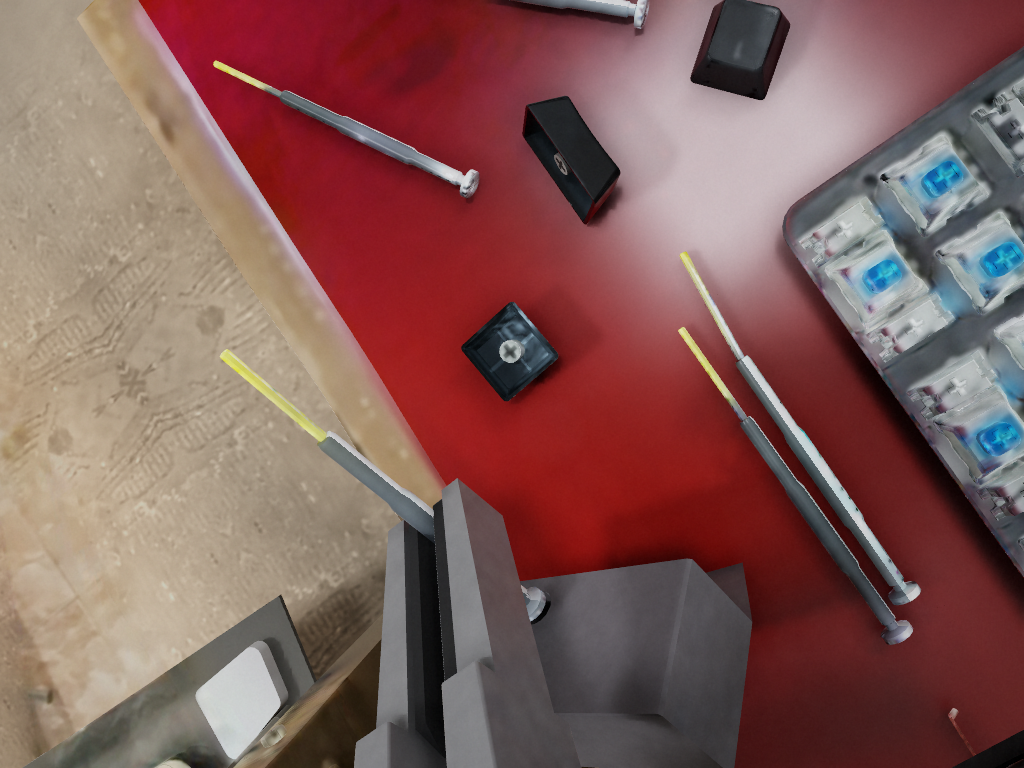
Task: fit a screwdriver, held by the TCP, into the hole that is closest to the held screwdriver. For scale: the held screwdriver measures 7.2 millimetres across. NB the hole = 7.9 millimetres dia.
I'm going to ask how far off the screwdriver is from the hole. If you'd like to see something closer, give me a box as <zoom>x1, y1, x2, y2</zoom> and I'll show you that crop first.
<zoom>490, 560, 590, 660</zoom>
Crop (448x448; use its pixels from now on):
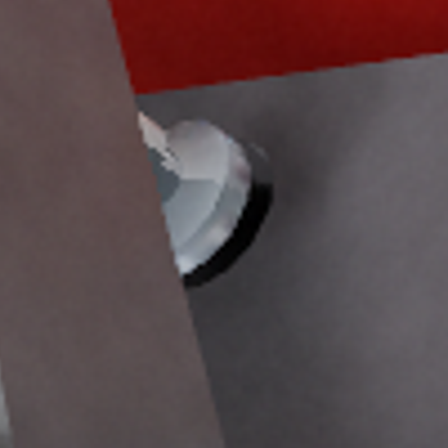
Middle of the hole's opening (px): [207, 214]
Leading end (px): [194, 211]
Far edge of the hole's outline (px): [167, 180]
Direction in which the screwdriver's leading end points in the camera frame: [0.64, 0.63, 0.44]
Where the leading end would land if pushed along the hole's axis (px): [231, 242]
